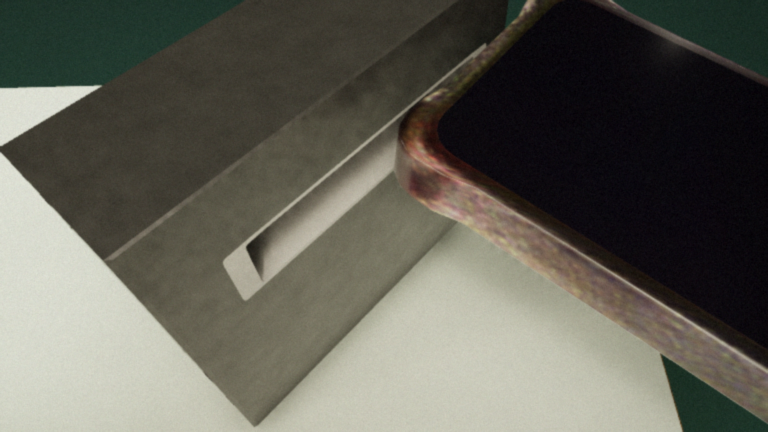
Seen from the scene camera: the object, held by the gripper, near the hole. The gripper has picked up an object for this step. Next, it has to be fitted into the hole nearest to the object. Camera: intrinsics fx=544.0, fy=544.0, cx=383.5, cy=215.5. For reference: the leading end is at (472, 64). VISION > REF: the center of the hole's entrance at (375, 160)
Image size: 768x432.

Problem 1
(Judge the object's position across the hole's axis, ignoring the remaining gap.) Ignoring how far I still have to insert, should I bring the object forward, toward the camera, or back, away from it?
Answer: I should bring it forward.
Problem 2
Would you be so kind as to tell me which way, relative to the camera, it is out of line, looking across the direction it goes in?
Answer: Away from the camera
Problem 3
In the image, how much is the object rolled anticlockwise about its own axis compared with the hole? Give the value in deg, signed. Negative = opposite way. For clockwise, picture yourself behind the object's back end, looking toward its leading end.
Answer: -1
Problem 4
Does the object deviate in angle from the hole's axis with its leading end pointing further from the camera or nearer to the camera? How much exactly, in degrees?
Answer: nearer, 8°
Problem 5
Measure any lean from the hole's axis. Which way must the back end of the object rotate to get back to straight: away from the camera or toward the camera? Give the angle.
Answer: Toward the camera, 8°
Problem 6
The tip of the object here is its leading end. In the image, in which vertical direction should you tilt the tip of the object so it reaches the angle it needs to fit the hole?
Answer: Down
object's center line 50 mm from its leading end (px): (647, 161)
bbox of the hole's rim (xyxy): [244, 55, 473, 282]
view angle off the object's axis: 72°
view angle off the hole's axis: 60°
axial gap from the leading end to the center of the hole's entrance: 5.3 mm
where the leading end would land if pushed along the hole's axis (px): (456, 57)
